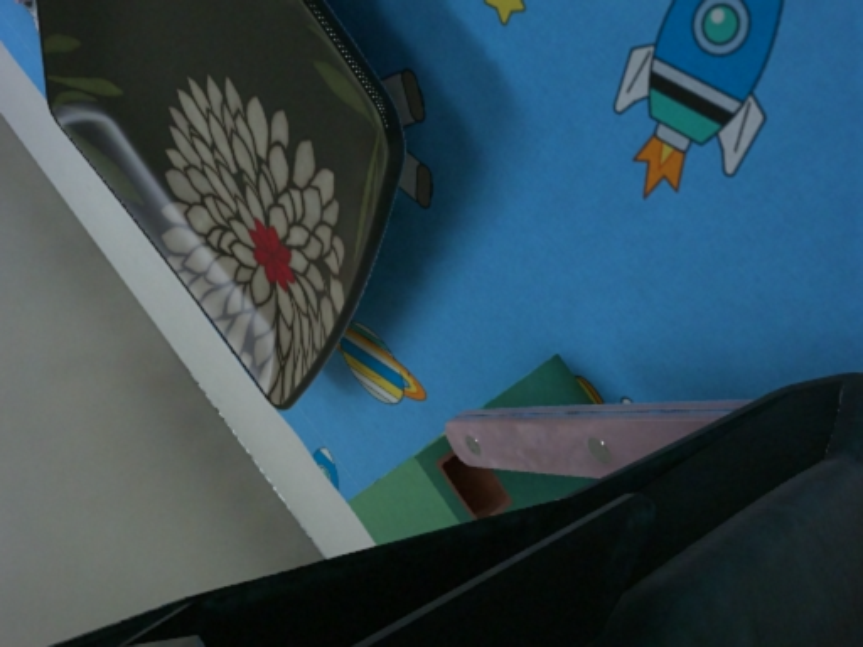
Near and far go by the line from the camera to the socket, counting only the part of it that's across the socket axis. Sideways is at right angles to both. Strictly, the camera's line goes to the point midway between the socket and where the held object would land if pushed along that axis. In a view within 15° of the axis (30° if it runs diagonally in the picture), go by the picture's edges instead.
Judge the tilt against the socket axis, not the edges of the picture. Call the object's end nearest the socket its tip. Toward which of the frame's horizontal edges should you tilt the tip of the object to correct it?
Toward the bottom edge
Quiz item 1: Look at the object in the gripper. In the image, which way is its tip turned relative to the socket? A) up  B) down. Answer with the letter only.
A
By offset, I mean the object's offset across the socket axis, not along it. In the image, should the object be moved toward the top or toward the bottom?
Bottom
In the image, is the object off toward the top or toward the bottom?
Top
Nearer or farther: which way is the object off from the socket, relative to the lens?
Nearer
